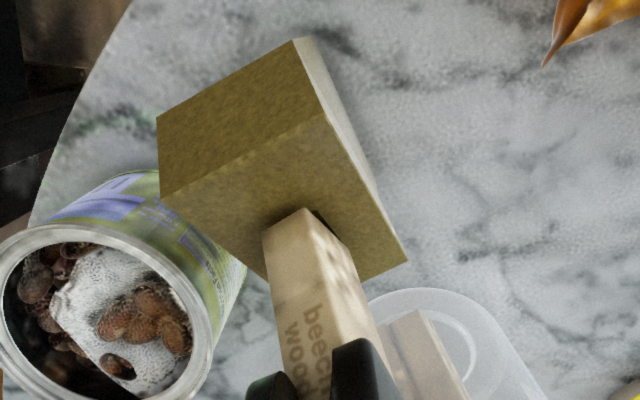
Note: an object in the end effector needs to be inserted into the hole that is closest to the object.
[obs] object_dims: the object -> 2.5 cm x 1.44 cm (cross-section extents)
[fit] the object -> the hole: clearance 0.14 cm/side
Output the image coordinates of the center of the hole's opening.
(308, 245)
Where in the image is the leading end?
(306, 240)
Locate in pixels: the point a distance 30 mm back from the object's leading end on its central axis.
(332, 339)
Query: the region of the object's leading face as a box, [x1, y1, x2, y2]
[258, 204, 349, 271]
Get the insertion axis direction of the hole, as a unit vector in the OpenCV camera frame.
[-0.27, -0.73, 0.63]
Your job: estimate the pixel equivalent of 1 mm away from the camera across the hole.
1.9
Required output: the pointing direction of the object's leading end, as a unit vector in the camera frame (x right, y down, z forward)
[-0.22, -0.69, 0.69]
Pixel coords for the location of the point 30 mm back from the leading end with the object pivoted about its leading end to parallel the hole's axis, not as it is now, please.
(338, 342)
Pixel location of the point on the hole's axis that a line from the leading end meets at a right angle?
(311, 253)
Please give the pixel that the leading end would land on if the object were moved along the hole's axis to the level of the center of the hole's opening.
(304, 232)
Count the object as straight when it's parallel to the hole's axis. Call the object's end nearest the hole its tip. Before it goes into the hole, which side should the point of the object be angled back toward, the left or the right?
It should be angled back toward the left.
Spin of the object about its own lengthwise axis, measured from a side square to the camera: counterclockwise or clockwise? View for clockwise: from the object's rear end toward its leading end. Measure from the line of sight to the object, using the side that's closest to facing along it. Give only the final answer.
counterclockwise
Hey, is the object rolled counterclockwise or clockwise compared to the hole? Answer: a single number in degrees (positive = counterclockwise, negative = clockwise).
+6
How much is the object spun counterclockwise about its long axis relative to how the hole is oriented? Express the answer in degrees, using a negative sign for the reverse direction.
+6
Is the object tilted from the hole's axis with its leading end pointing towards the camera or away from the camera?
away
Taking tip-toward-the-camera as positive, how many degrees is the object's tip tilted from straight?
-5 degrees
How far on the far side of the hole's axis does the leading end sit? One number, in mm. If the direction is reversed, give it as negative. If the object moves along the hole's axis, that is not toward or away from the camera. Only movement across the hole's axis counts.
-7.0
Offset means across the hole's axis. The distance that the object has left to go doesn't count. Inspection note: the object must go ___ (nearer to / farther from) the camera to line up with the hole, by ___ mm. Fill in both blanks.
Farther from, 7.0 mm
